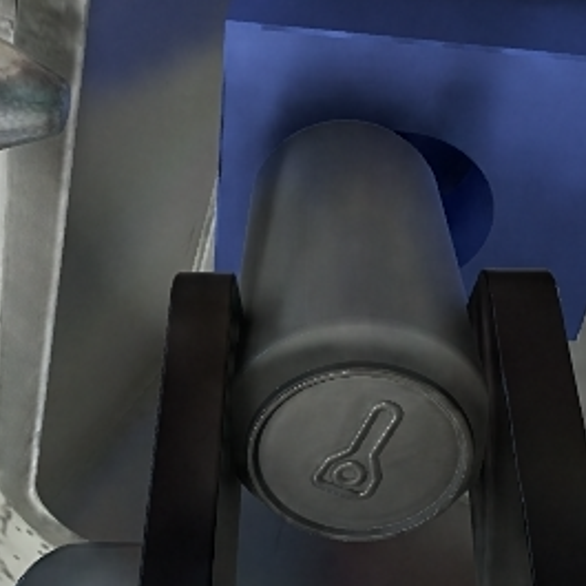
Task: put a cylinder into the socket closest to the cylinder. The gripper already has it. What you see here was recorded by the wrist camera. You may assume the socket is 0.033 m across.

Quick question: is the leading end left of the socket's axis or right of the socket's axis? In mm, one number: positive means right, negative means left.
-7.4

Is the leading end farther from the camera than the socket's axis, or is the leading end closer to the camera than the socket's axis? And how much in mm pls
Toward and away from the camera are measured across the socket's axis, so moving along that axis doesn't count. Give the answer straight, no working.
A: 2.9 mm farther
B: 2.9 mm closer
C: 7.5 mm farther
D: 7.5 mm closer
D

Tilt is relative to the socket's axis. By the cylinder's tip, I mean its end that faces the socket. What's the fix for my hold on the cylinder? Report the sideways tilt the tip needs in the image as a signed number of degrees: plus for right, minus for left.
2.0°

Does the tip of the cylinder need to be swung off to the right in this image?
Yes.

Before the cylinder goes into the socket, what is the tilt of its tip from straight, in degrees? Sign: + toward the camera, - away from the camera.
-9.3°

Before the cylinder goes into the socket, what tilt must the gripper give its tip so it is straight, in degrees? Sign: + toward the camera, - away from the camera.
+9.3°

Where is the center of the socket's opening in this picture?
(391, 216)

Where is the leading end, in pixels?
(343, 199)

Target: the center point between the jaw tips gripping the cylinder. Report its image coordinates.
(352, 306)

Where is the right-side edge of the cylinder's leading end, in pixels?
(435, 195)

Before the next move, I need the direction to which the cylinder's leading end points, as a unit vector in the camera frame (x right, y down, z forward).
[0.02, -0.43, 0.90]

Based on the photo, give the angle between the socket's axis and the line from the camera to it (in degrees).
38.9°

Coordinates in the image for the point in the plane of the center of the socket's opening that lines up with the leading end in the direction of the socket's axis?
(343, 180)

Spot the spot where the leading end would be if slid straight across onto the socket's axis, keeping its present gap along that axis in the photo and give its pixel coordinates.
(392, 235)
